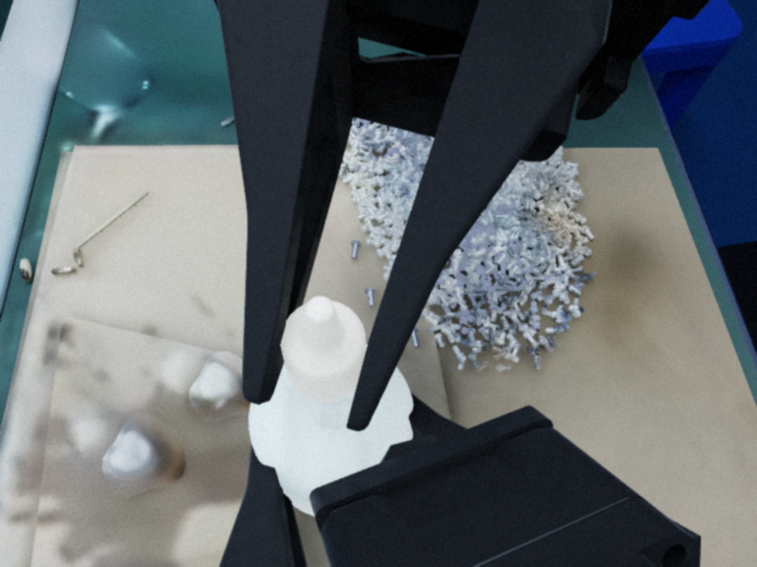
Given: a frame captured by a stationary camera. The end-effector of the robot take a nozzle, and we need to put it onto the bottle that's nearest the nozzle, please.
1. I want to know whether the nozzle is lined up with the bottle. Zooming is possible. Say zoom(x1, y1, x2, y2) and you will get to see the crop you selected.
zoom(210, 240, 450, 480)
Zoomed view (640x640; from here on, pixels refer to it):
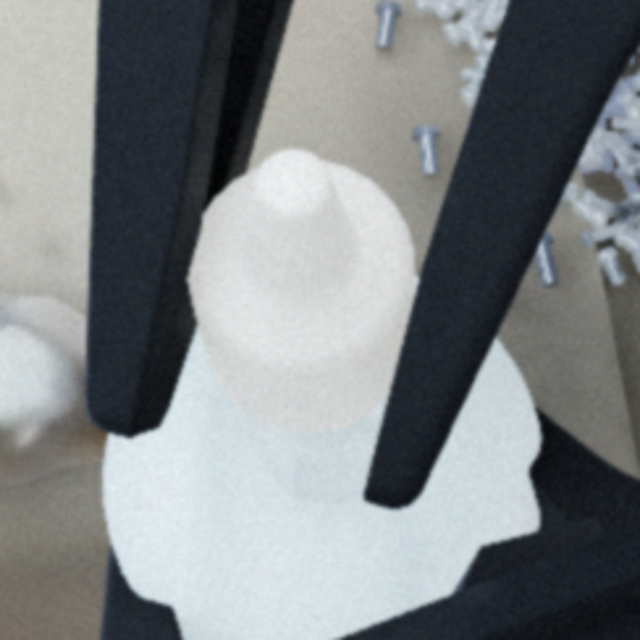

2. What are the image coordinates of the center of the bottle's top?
[326, 389]

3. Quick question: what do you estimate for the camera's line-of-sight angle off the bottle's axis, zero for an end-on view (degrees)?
17

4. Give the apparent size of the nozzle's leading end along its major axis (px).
209

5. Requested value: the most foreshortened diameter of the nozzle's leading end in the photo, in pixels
203

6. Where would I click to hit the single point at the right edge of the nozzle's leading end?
[412, 326]

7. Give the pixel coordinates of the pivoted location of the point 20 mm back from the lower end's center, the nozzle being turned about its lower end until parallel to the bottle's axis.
[305, 237]

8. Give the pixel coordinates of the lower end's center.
[308, 329]

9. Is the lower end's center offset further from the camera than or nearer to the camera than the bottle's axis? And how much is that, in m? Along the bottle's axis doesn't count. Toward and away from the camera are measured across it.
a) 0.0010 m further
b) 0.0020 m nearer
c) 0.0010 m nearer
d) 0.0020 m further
d

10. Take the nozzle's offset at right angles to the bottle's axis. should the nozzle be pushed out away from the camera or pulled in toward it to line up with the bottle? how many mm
pulled in toward the camera, 2.0 mm

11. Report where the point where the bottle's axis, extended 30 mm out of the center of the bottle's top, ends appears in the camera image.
[326, 266]

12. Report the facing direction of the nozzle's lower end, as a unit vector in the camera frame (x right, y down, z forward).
[-0.08, 0.36, 0.93]

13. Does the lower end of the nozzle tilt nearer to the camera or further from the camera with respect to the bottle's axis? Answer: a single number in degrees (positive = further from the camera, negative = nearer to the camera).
6

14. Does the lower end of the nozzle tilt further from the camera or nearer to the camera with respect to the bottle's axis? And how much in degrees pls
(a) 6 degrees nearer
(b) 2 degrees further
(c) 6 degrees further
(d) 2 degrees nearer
c

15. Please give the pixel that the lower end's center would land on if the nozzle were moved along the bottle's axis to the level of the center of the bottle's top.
[310, 368]

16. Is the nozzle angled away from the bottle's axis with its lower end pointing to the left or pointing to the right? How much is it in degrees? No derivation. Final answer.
0 degrees
